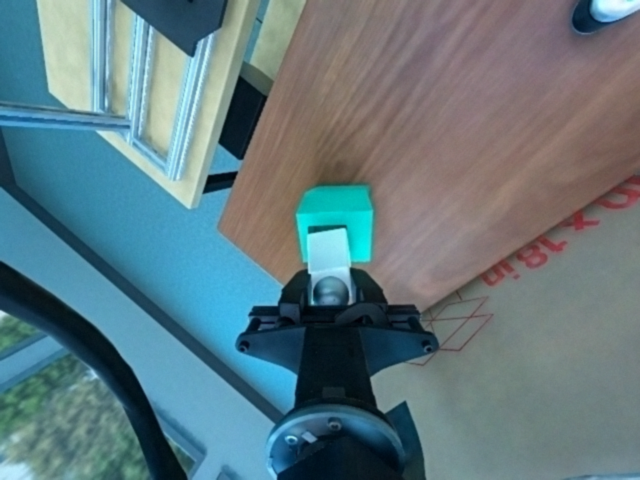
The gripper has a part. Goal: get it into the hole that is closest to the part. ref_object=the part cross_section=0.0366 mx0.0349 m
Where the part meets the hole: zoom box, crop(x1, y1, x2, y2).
crop(250, 200, 390, 340)
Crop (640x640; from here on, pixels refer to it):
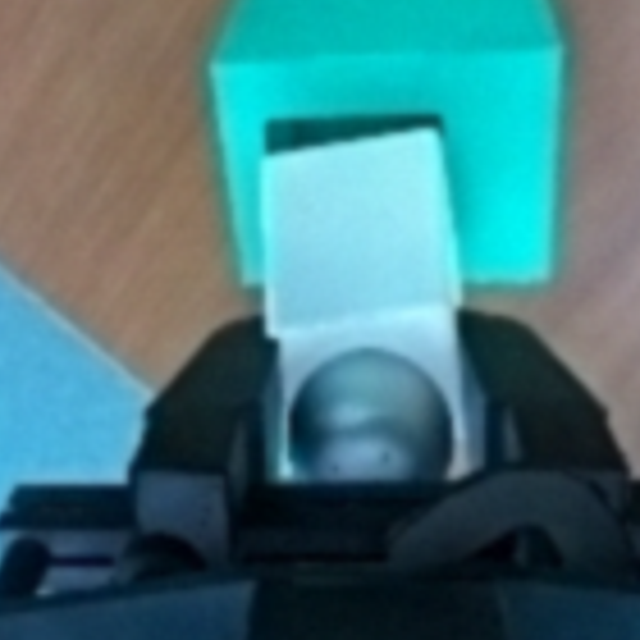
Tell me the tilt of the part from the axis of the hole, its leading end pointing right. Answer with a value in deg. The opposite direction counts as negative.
-4
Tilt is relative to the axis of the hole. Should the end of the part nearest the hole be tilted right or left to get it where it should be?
right
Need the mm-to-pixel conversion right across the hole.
4.6
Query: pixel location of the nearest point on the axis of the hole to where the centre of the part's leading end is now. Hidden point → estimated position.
(355, 205)
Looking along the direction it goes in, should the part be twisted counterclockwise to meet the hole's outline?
No.
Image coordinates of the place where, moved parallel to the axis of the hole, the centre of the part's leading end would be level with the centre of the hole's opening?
(363, 196)
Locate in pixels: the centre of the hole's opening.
(357, 189)
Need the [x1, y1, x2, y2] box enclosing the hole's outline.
[261, 112, 446, 258]
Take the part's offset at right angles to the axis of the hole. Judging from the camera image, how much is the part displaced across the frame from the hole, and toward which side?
1.5 mm toward the right
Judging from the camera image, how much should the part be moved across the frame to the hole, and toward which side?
1.5 mm toward the left
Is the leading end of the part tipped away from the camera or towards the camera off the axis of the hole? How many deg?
Away, 2 deg
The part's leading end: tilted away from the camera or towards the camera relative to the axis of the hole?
Away
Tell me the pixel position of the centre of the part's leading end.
(362, 211)
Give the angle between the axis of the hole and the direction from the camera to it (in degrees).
32 deg
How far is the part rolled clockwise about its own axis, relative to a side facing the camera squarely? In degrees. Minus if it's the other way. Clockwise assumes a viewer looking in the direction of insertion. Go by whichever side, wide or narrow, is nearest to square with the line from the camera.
-7
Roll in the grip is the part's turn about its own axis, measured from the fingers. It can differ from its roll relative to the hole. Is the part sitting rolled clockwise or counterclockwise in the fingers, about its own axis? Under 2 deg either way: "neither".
Counterclockwise
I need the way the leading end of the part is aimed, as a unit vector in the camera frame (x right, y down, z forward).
[0.01, -0.49, 0.87]
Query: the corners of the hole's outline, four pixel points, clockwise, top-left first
(261, 119), (444, 112), (446, 255), (279, 258)
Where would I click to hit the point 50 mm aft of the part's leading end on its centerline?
(371, 369)
